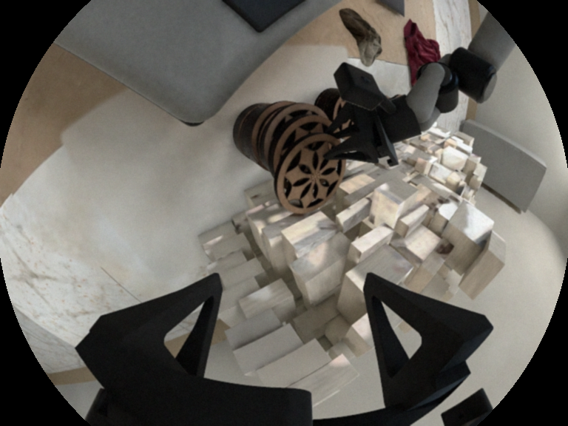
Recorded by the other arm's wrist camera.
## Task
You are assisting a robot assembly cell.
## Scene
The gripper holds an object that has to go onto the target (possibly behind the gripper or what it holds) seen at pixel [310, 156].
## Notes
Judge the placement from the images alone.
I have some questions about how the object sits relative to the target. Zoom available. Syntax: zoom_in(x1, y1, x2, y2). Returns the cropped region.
zoom_in(190, 100, 390, 300)
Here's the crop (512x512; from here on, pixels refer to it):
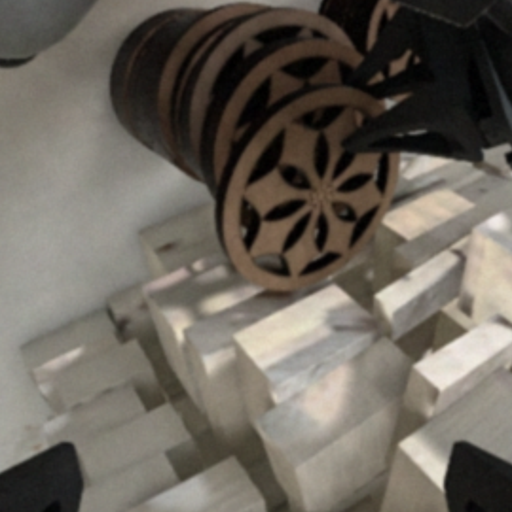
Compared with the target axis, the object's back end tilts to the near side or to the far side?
far side
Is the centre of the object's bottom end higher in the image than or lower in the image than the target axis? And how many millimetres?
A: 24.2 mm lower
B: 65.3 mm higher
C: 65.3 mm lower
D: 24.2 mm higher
A
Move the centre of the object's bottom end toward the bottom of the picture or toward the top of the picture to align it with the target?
up
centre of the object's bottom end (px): (311, 189)
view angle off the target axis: 42 deg
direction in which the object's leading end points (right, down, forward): [-0.51, -0.53, 0.68]
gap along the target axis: 19.3 mm
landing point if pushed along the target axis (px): (294, 178)
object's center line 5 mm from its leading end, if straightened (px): (316, 192)
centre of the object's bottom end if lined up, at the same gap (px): (328, 154)
